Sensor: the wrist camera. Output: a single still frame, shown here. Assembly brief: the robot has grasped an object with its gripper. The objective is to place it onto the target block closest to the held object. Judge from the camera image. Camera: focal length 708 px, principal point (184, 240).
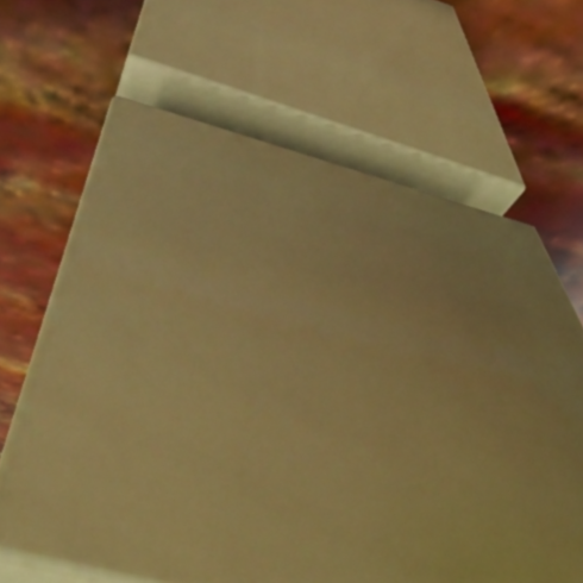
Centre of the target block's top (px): (254, 268)
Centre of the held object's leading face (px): (253, 310)
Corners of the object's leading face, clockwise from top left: (113, 92), (537, 224), (346, 455), (36, 376)
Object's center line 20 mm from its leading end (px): (253, 415)
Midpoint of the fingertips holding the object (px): (262, 458)
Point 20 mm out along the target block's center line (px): (252, 367)
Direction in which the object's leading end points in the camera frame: [0.08, -0.64, 0.77]
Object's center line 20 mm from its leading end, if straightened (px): (250, 420)
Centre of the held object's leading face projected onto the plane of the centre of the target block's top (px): (255, 273)
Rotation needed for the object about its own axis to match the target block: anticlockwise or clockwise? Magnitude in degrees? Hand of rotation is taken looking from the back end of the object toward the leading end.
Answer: Clockwise, 1 degree
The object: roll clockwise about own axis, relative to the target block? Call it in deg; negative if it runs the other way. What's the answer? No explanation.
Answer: -1
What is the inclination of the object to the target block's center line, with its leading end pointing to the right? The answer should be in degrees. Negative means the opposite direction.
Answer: -1
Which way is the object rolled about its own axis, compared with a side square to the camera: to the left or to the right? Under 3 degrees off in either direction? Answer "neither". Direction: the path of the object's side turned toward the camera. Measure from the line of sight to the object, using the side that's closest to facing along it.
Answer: Right
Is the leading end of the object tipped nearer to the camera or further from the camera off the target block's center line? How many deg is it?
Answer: Further, 4 degrees
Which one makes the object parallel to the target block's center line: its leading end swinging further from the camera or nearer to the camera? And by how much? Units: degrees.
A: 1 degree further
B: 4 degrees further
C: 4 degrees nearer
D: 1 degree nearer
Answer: C
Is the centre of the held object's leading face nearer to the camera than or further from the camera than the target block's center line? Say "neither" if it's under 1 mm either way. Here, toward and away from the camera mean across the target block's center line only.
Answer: Further
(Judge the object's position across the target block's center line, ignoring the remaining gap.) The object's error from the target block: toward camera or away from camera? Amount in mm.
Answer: Away from camera, 1.3 mm.
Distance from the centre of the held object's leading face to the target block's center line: 1.3 mm
